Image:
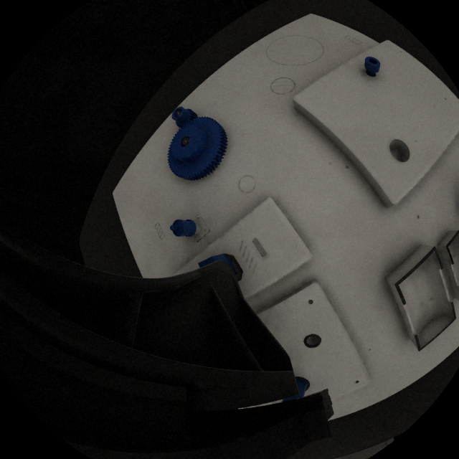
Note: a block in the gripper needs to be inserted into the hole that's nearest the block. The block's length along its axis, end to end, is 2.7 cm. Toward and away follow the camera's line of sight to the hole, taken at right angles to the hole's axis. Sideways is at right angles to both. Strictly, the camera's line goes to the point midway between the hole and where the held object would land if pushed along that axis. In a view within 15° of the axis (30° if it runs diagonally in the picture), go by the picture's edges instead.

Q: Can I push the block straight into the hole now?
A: Yes. It's lined up and straight, so slide it straight in.
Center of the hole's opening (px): (230, 268)
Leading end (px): (229, 267)
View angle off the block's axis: 27°
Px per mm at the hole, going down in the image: 1.3
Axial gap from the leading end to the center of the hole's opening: 1 mm
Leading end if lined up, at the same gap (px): (229, 268)
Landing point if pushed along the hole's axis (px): (230, 267)
